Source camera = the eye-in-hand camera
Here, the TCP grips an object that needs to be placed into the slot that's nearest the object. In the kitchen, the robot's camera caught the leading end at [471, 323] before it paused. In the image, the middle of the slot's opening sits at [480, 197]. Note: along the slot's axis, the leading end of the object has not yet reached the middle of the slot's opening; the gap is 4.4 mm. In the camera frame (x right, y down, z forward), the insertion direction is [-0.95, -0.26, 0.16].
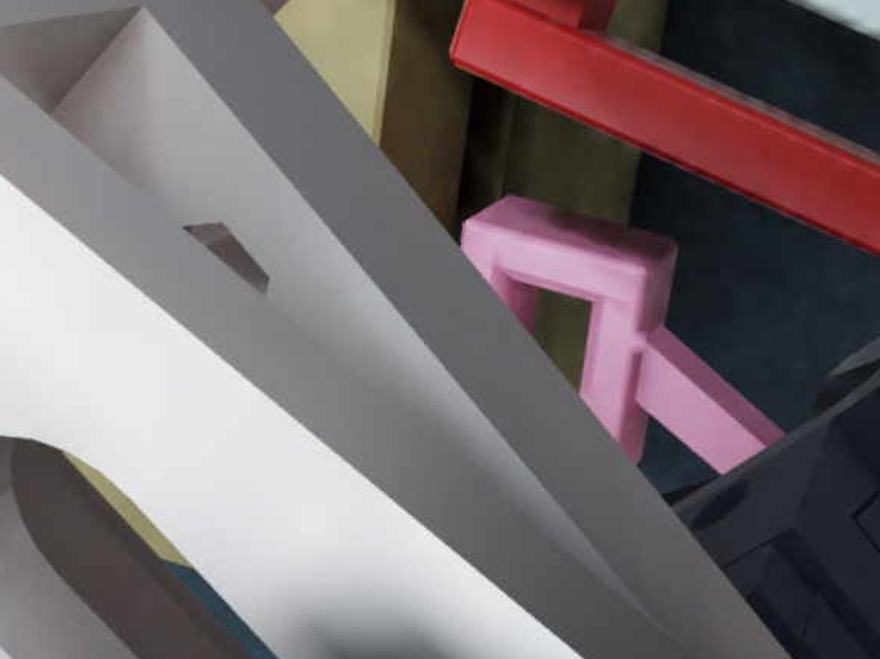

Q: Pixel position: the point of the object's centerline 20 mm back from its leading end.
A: [629, 368]
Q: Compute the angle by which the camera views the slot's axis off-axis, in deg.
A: 67.4
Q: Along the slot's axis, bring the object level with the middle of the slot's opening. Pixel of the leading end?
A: [437, 314]
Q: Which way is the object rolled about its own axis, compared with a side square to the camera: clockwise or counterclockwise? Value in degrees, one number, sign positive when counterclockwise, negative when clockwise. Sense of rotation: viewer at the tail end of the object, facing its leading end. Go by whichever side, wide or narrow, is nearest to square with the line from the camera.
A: +26.4
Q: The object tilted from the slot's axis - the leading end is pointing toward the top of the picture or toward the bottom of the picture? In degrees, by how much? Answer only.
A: 0.8° up
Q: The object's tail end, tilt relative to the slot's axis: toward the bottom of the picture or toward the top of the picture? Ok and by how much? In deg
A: 0.8° down
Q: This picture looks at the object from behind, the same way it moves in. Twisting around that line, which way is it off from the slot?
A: Counterclockwise.
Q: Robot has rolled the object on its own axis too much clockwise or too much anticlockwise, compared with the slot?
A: anticlockwise
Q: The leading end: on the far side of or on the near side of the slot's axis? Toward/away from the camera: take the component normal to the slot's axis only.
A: Near side
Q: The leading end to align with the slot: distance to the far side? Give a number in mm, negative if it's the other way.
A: +4.1
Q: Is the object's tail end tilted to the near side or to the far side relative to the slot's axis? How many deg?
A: 0.6° to the far side
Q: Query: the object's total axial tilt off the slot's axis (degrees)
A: 1.1
